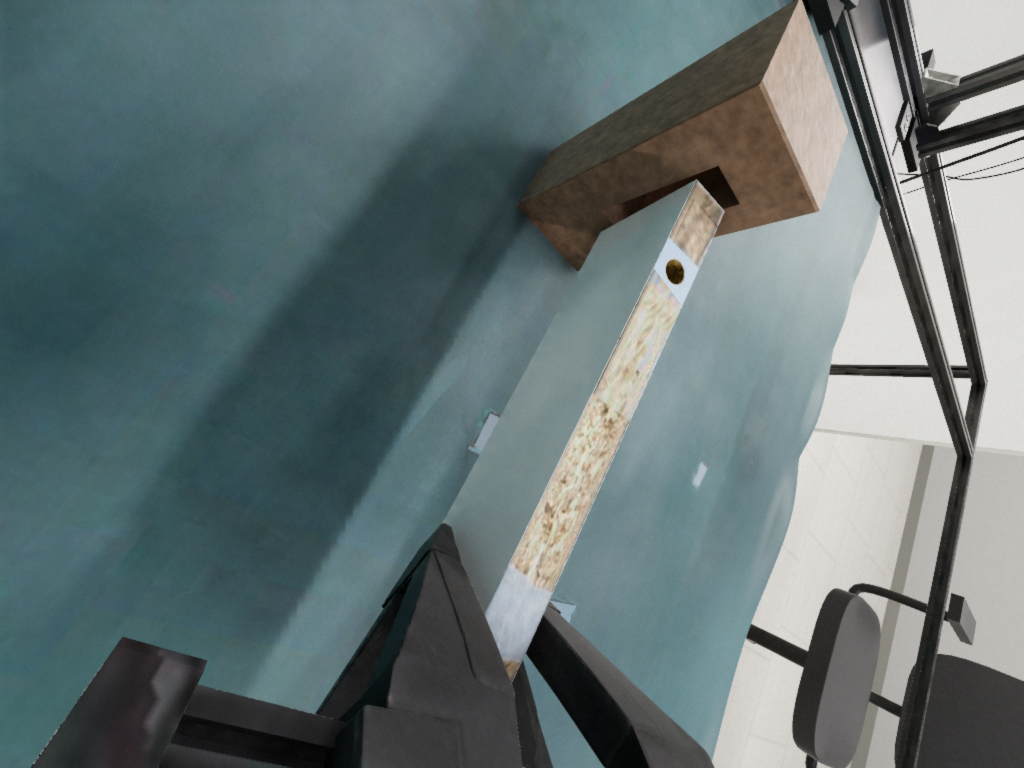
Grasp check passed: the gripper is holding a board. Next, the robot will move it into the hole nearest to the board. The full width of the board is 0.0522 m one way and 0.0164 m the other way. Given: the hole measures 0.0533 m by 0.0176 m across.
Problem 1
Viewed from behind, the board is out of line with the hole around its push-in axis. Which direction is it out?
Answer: Counterclockwise

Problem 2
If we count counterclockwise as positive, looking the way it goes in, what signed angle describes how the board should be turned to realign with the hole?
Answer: -9°

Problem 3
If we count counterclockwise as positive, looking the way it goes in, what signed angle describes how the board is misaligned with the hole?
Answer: 9°

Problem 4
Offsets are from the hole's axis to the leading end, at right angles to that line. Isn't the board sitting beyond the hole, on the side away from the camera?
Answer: Yes

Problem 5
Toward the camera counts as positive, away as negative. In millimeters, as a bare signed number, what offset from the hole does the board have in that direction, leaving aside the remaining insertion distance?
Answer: -1.9

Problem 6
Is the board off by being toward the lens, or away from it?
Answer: Away from the lens, 1.9 mm.
